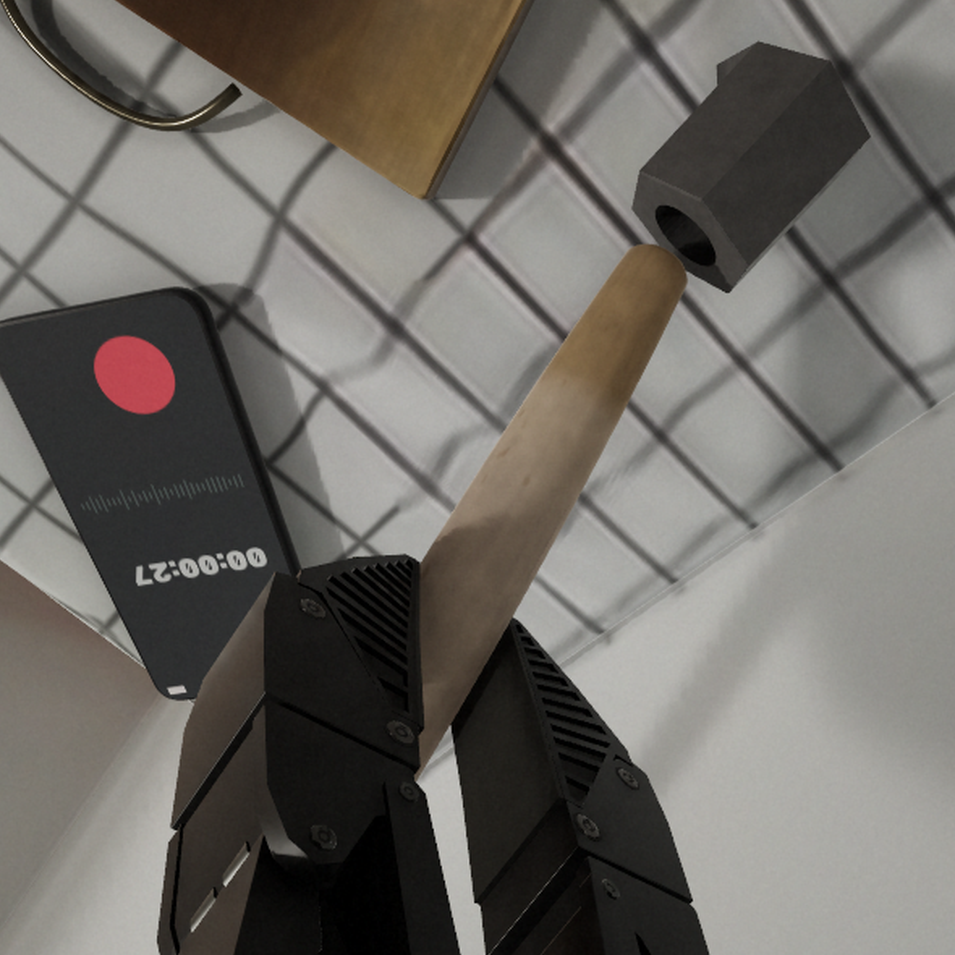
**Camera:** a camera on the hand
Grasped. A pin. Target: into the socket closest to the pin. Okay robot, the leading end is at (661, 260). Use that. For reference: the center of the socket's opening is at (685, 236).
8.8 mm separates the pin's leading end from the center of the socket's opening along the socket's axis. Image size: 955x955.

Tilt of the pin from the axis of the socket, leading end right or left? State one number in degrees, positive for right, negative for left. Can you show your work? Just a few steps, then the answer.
Leading end at (661, 260)
50 mm back along its center line: (567, 418)
If it were straight, that would be at (531, 400)
The difference has a component of 37.8 px right
At about 3.85 px/mm, that's 37.8 / 3.85 = 9.8 mm
Its tail end leans asin(9.8 / 50) = 11° that way, so its leading end points left
Final answer: -11
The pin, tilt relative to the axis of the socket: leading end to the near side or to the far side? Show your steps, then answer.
If it were straight, the pin would be seen about 71° from end-on
It's seen about 60° from end-on
Its tail end leans 71 - 60 = 11° to the near side, so its leading end points to the far side
Final answer: Far side
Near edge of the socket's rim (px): (696, 223)
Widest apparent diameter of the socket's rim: 80 px
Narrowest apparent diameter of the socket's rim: 32 px
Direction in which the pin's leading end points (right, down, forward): [0.51, -0.85, 0.15]
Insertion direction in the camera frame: [0.68, -0.73, -0.05]
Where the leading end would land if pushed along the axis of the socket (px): (684, 235)
